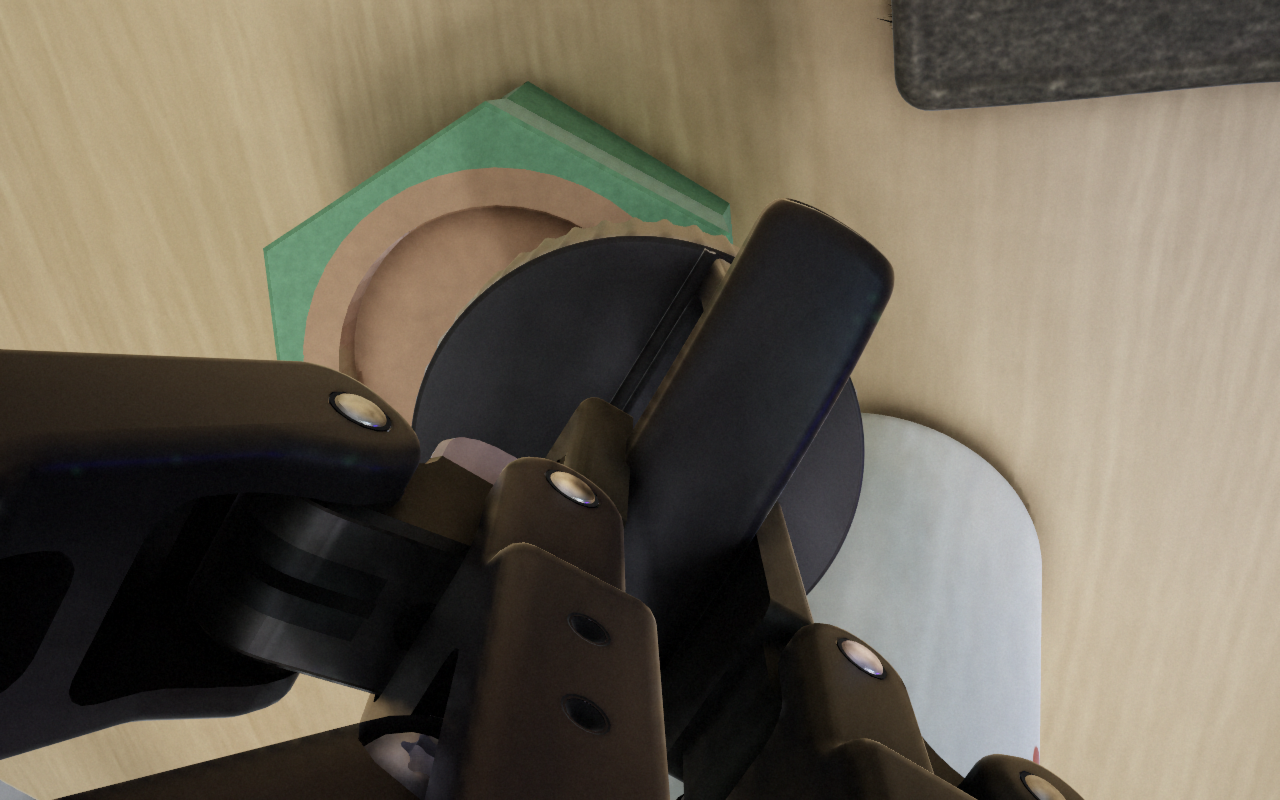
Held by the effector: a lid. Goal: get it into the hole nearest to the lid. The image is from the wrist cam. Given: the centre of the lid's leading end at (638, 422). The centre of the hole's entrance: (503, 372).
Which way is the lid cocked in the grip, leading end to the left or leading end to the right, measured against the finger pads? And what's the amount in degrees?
right, 0.2°

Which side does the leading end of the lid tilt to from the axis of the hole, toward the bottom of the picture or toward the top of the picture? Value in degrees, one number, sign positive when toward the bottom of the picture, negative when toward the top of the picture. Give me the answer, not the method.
-0.4

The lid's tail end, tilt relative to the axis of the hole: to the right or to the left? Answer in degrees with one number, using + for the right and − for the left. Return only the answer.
0.5

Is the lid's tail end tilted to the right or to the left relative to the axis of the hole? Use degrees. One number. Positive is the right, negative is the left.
0.5

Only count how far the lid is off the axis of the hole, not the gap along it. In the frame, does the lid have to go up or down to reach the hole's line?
It has to go down in the frame.

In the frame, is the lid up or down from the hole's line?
It's up from the line in the frame.

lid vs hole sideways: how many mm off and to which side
29.7 mm, right

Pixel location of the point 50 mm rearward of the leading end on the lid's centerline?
(633, 542)

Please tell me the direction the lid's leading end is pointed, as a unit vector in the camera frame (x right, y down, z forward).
[0.01, -0.28, 0.96]

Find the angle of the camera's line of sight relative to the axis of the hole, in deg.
16.6°

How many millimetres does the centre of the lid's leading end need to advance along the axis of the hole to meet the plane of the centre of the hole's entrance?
50.6 mm

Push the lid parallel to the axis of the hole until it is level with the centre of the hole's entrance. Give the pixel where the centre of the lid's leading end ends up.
(644, 352)
